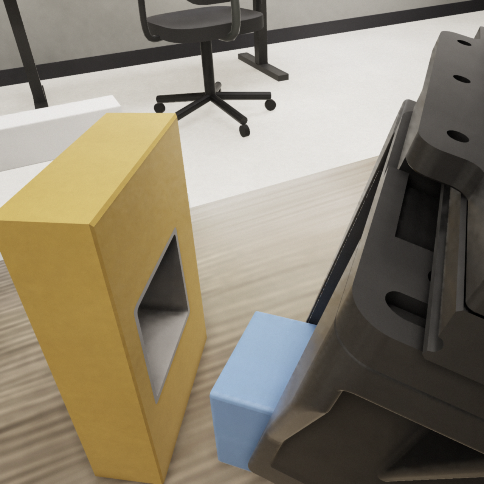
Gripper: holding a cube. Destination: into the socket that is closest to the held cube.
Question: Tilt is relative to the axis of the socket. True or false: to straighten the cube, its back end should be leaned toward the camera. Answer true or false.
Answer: false
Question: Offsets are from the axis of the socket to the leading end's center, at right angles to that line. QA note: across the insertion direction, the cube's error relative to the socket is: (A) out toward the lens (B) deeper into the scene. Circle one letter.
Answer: A
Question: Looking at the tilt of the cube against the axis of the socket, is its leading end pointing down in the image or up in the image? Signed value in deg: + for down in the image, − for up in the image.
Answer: -11
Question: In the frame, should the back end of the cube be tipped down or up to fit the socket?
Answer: up
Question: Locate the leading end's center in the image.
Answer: [237, 383]
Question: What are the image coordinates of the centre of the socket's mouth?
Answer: [166, 311]
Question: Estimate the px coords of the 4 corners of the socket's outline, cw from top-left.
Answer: [175, 231], [188, 311], [157, 398], [136, 311]
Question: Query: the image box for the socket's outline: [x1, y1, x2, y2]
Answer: [136, 231, 188, 398]
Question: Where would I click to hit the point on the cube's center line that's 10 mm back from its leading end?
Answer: [273, 394]
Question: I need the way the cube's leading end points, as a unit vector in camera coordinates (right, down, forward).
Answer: [-0.92, -0.19, 0.34]
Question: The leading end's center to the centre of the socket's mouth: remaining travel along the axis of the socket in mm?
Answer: 24 mm
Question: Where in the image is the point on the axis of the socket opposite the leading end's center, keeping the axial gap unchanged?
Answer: [246, 317]
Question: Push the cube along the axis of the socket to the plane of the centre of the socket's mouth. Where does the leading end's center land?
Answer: [151, 375]
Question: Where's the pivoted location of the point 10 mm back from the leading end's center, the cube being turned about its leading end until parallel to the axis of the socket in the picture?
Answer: [275, 386]
